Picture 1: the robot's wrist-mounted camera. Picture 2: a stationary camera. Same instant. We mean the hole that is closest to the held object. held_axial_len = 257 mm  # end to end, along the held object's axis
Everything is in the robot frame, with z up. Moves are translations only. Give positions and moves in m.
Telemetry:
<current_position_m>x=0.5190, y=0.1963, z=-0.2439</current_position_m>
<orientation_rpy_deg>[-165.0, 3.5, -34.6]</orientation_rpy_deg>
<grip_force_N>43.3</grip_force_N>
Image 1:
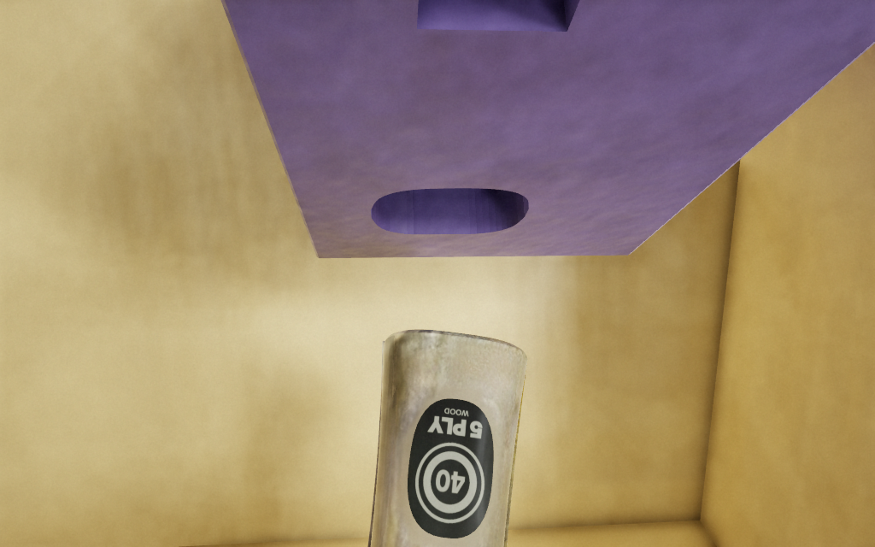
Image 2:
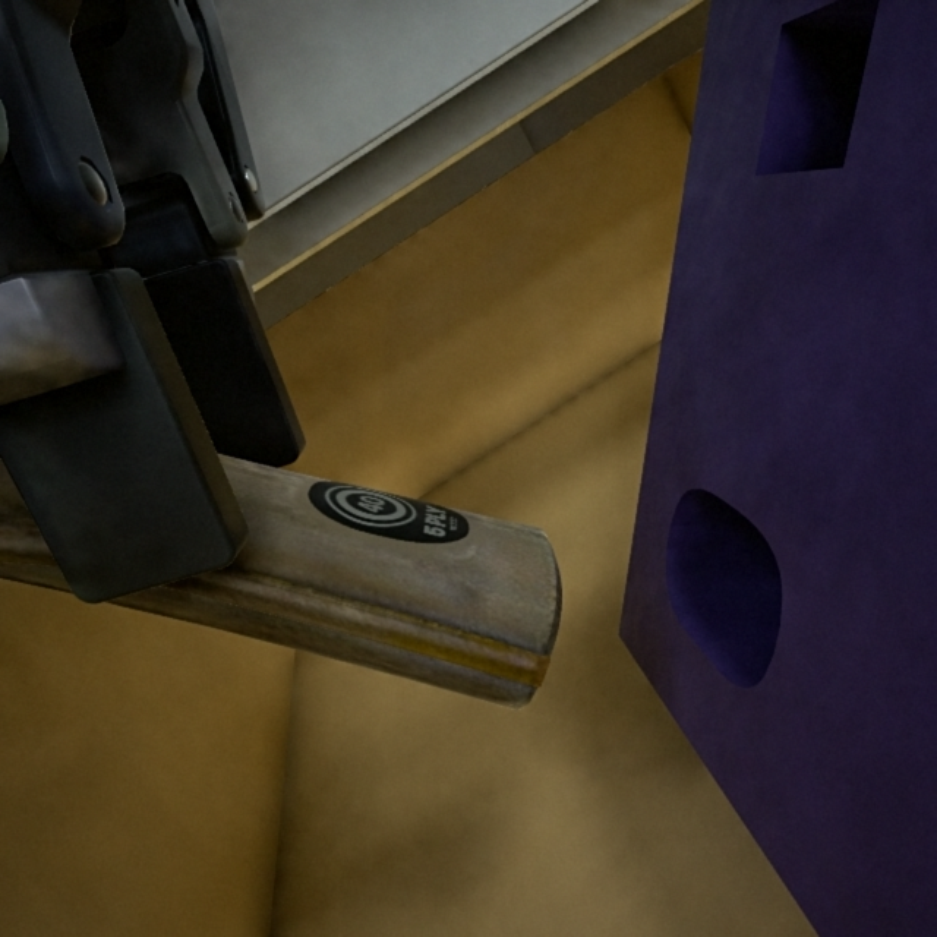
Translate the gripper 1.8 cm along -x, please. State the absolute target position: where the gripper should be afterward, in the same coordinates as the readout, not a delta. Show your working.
Now at x=0.5190, y=0.1963, z=-0.2439
Move by x=-0.0180, y=0.0000, z=0.0000
x: 0.5190 - 0.0180 = 0.5010
y: 0.1963 + 0.0000 = 0.1963
z: -0.2439 + 0.0000 = -0.2439
Final answer: x=0.5010, y=0.1963, z=-0.2439
